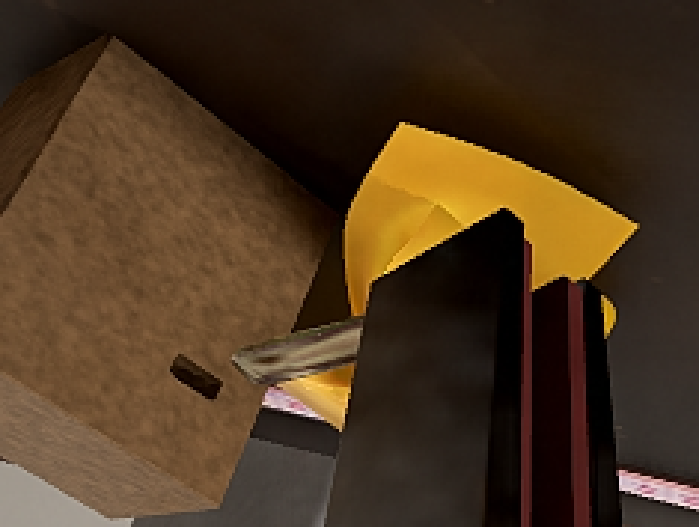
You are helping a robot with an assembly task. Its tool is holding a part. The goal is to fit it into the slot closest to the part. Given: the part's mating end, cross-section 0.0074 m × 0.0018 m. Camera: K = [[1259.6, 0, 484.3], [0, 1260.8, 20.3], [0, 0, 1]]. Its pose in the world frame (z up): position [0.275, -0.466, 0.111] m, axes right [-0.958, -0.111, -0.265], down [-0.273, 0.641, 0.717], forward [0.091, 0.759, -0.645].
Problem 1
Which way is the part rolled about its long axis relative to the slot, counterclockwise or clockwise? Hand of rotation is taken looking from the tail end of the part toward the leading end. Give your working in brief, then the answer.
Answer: Across its leading end, its midline runs from [227, 355] to [254, 384]
Matched to the slot, that would run from [225, 359] to [256, 380]
So it's rolled about 12° clockwise
Final answer: clockwise
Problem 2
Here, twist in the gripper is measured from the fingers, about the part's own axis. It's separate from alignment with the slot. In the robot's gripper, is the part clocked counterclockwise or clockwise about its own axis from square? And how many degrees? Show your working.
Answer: Across its leading end, its midline runs from [227, 355] to [254, 384]
Square in the fingers, that would run from [225, 359] to [256, 380]
So it's rolled about 12° clockwise
Final answer: clockwise, 12°
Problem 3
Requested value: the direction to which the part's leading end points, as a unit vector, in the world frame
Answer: [0.66, 0.75, 0.02]
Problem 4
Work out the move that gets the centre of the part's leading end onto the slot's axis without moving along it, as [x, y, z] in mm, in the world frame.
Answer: [1.1, -1.0, 0.8]
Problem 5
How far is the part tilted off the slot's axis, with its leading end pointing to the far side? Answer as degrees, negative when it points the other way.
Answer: -1
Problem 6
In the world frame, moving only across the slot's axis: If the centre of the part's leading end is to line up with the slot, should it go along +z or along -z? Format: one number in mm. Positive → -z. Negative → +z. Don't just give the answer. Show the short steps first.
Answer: Move toward the bottom of the picture ≈ -0.3 mm, along [-0.48, 0.42, 0.77]
Move to the far side ≈ -1.7 mm, along [-0.58, 0.51, -0.64]
z: -0.3 × 0.77 + -1.7 × -0.64 = 0.9 mm
Final answer: -0.9
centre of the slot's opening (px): [196, 377]
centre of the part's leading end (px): [241, 370]
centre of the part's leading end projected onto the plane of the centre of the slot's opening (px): [205, 377]
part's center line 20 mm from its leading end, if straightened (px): [327, 351]
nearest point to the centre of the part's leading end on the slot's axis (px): [231, 370]
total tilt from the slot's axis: 1°
